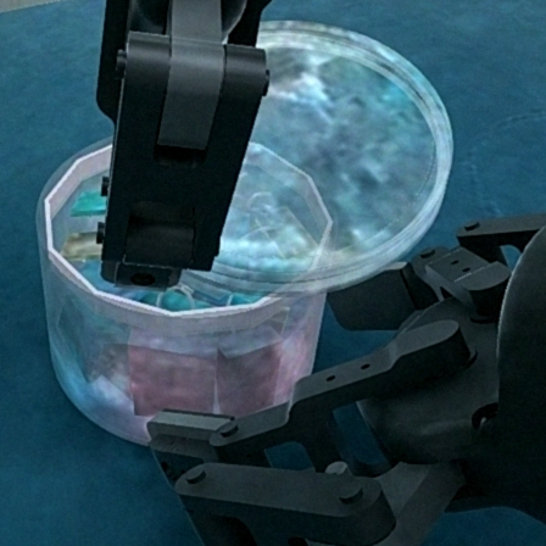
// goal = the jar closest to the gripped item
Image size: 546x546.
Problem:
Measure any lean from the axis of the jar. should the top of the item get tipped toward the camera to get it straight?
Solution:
no
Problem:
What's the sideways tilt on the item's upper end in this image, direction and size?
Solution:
Left, 5.2°
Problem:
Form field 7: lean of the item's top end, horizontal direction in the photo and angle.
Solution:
Left, 5.2°
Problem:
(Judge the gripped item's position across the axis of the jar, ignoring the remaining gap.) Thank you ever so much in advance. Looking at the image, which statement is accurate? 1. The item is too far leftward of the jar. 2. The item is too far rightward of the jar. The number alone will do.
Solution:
2
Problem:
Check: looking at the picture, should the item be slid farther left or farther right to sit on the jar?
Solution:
Farther left
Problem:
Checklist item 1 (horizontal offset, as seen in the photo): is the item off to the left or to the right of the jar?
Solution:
Right
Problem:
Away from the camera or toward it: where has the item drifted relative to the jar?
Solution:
Away from it
